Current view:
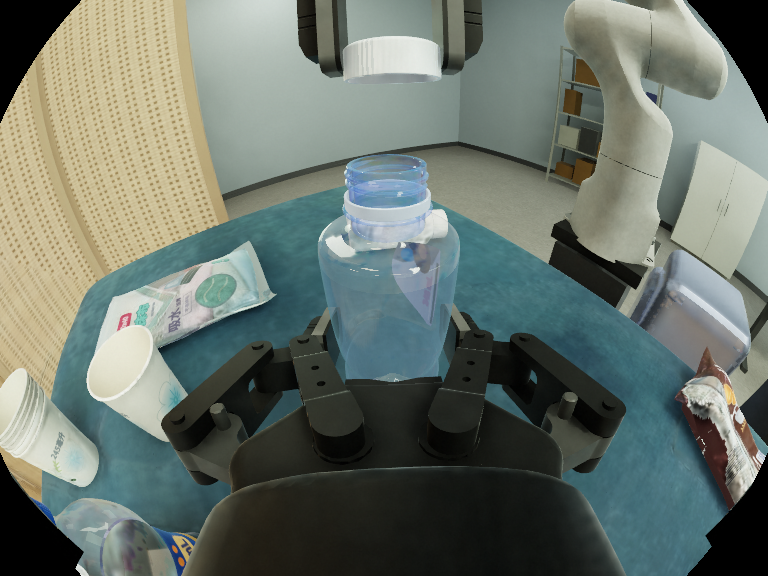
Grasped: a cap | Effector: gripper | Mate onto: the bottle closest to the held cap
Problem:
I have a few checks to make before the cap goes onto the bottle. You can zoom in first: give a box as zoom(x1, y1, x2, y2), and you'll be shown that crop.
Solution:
zoom(290, 0, 510, 220)
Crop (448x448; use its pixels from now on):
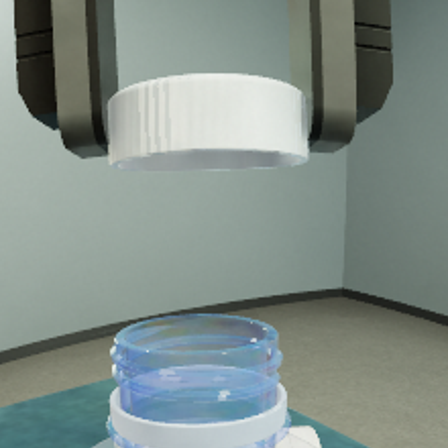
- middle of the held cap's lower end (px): (209, 161)
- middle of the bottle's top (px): (196, 331)
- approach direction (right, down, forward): [0.03, 0.77, 0.63]
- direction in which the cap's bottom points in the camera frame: [0.04, 0.82, 0.57]

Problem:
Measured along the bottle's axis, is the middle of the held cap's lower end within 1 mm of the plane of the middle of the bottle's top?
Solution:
no
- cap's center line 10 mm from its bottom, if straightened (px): (207, 104)
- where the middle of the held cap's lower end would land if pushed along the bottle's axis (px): (213, 326)

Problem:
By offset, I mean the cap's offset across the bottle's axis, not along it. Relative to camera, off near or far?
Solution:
Far

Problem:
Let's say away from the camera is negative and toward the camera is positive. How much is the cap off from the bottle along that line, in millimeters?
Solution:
-3.0 mm

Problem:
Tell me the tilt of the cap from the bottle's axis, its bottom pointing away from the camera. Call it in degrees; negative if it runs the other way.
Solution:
-4
